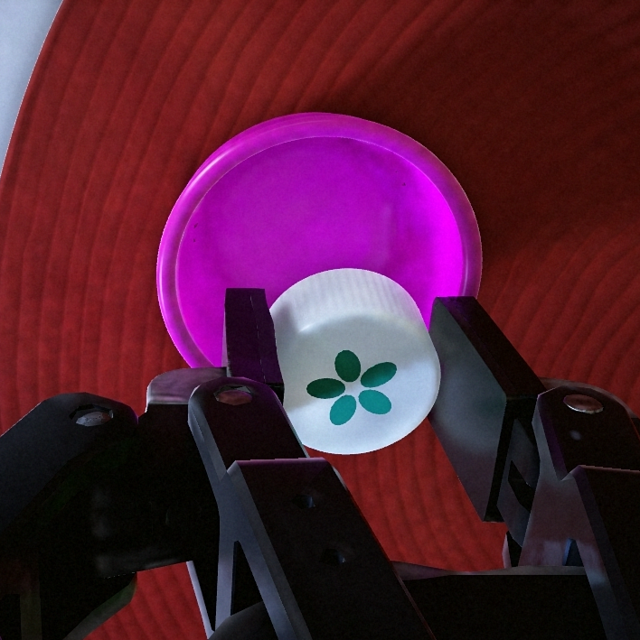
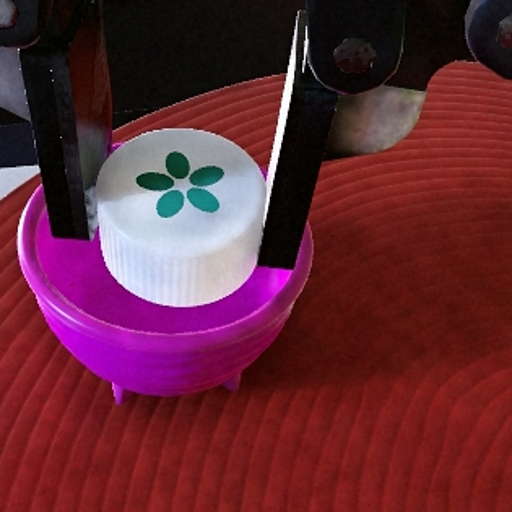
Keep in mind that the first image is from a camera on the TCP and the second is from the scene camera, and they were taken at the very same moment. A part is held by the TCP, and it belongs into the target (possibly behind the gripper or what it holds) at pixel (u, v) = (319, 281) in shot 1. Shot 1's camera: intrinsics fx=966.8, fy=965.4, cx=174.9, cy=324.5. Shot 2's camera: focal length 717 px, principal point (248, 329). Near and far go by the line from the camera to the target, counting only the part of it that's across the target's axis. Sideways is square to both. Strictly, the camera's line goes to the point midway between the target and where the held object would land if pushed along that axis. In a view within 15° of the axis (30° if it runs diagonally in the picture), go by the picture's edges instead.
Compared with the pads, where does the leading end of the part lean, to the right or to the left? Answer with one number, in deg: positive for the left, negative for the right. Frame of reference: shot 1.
0
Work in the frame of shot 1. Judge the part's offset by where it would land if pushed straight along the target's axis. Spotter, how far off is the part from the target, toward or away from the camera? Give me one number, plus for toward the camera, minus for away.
-9.9 mm
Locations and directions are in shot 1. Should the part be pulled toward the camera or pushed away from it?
pulled
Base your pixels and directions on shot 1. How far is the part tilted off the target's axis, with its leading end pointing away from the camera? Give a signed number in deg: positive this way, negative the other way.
-6
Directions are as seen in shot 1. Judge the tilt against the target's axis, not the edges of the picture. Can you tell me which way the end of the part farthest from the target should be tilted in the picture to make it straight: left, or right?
Right
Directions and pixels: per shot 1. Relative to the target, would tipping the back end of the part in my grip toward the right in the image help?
Yes
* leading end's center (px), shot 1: (340, 338)
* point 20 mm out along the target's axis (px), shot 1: (335, 327)
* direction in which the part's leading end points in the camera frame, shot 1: [0.00, -0.51, 0.86]
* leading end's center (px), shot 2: (181, 244)
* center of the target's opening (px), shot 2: (168, 227)
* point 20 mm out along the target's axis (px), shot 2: (169, 146)
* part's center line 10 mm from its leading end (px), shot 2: (182, 208)
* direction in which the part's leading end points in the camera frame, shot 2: [-0.09, 0.53, 0.84]
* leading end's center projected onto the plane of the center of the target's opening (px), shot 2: (180, 262)
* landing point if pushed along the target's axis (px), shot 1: (336, 327)
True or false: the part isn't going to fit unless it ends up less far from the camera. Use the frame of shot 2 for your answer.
False
